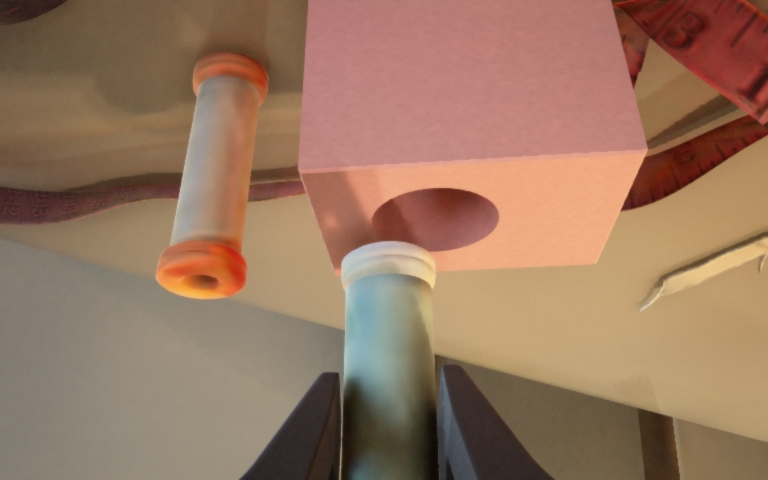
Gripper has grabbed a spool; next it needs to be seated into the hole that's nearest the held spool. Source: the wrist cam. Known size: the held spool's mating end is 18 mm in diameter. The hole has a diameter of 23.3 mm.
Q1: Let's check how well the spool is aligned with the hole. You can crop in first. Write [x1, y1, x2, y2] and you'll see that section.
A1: [270, 30, 720, 480]
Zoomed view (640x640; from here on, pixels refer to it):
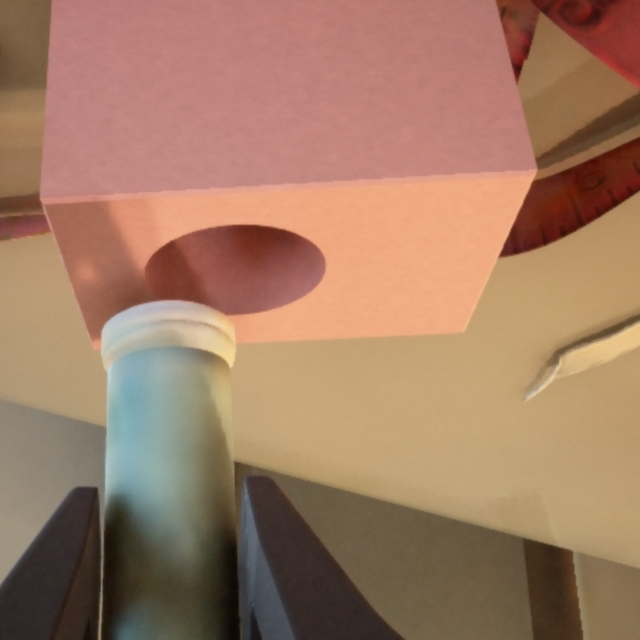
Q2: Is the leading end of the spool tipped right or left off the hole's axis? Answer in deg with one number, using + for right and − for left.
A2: 0
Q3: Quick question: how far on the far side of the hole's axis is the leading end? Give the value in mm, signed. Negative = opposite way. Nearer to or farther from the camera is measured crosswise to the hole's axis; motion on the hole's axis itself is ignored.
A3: 9.1
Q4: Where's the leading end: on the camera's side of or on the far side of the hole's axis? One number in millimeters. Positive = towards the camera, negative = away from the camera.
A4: -9.1
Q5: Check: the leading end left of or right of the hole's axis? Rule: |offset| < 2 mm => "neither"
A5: Left
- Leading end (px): (168, 327)
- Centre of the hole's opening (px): (234, 273)
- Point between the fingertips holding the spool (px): (169, 521)
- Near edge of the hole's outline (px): (236, 224)
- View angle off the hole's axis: 60°
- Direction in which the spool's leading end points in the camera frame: [0.00, -0.88, 0.47]
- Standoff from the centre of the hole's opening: 2.8 mm
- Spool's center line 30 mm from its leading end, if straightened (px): (171, 549)
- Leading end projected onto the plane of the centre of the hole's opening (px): (167, 309)
